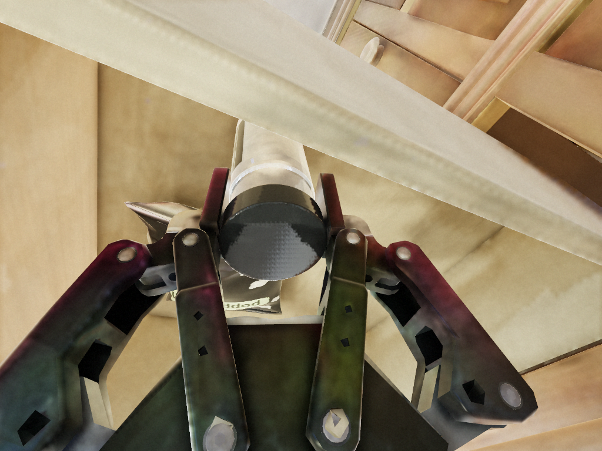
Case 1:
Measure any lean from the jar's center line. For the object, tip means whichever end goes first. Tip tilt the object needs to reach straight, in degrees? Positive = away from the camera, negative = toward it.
-4°
